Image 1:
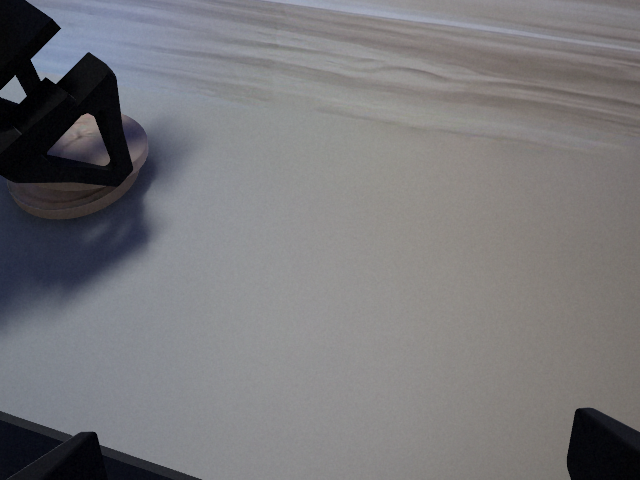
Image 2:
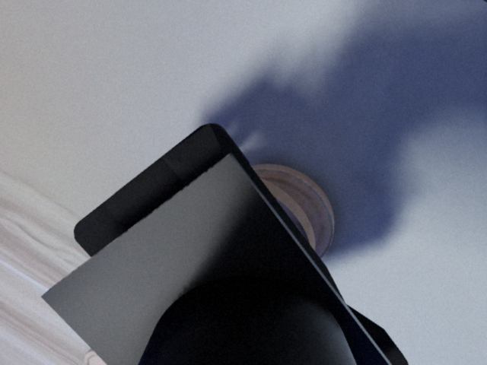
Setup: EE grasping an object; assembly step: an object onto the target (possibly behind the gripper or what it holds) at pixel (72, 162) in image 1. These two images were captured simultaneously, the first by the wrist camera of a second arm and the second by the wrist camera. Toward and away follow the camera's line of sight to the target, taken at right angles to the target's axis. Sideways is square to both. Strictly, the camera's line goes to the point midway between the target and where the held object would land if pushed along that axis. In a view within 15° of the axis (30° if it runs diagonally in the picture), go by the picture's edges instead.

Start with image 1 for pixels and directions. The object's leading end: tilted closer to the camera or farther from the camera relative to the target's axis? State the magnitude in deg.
3.6 degrees closer

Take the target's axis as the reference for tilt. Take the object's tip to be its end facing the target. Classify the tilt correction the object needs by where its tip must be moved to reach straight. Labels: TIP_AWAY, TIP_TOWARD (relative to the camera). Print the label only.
TIP_AWAY

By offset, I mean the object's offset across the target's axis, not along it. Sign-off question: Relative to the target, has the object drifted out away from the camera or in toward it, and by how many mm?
In toward the camera, 6 mm
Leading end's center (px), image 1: [80, 152]
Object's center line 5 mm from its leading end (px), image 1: [79, 144]
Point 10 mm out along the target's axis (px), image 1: [66, 150]
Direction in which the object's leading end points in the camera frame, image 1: [-0.13, 0.74, 0.66]
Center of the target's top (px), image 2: [269, 225]
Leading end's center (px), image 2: [252, 228]
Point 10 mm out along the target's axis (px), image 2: [266, 234]
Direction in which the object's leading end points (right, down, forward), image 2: [0.46, -0.51, 0.73]
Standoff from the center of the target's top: 10 mm
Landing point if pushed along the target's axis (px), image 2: [257, 219]
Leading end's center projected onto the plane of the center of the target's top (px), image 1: [86, 163]
